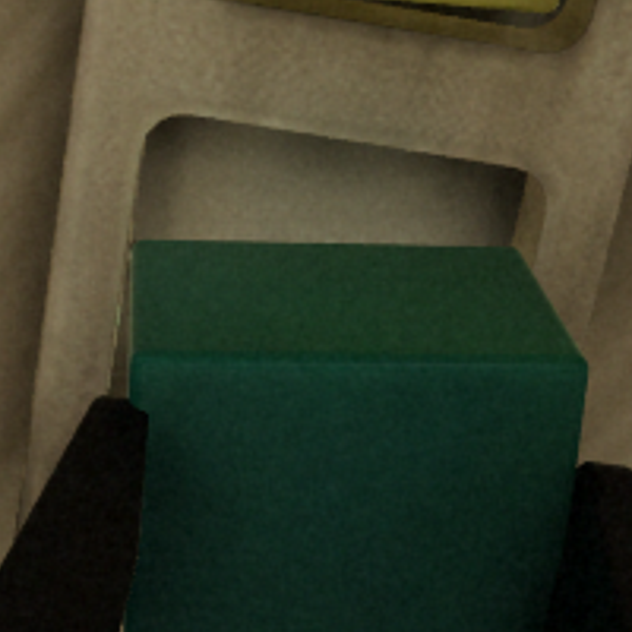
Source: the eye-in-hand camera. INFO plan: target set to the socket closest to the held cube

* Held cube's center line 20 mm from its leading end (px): x=343, y=520

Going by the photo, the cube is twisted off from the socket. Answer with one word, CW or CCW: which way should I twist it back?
CW

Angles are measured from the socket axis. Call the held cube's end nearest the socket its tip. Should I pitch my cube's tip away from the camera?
Yes.

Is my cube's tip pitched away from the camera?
No.
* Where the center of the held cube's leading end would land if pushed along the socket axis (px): x=310, y=328
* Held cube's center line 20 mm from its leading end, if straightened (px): x=326, y=512
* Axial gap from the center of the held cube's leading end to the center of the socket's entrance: 19.3 mm
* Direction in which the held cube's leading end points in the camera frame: [-0.09, -0.36, 0.93]

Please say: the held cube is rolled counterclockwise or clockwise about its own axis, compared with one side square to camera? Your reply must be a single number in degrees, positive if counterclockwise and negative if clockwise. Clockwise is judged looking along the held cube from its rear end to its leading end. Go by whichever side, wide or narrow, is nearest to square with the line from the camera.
-15

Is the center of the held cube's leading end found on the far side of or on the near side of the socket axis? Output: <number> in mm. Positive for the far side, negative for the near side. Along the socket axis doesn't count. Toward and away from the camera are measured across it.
-0.1

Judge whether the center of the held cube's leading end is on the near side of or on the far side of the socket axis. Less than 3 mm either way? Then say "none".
none
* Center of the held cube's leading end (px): x=317, y=407
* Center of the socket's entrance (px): x=316, y=329

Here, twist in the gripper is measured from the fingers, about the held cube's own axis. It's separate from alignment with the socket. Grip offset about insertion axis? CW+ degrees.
-8°

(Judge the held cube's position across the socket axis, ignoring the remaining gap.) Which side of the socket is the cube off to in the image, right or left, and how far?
Left, 0.6 mm

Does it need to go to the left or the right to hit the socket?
right
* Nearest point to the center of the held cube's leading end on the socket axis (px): x=324, y=408
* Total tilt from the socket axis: 4°
